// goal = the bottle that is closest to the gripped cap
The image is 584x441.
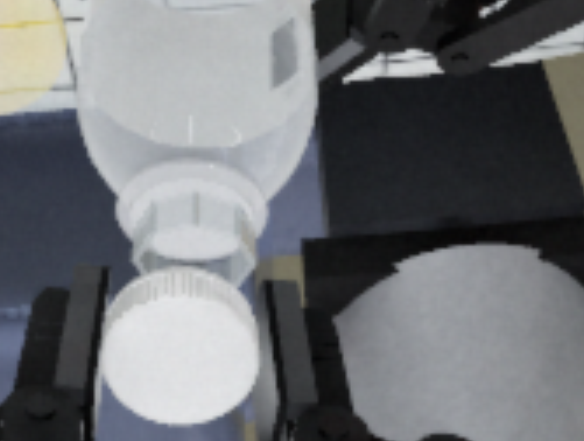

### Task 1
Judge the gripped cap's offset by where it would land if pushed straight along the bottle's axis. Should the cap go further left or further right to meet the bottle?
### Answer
right
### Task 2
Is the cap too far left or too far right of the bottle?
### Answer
left
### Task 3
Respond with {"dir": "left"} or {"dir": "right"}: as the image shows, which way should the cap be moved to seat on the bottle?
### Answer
{"dir": "right"}
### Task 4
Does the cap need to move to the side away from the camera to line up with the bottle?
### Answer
No
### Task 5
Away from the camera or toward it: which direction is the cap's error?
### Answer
Away from the camera.
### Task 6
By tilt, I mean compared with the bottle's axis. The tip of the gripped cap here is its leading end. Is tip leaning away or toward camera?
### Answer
away
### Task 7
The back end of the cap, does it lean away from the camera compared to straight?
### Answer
No
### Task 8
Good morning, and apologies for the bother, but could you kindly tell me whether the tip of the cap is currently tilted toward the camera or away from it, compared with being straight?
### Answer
Away
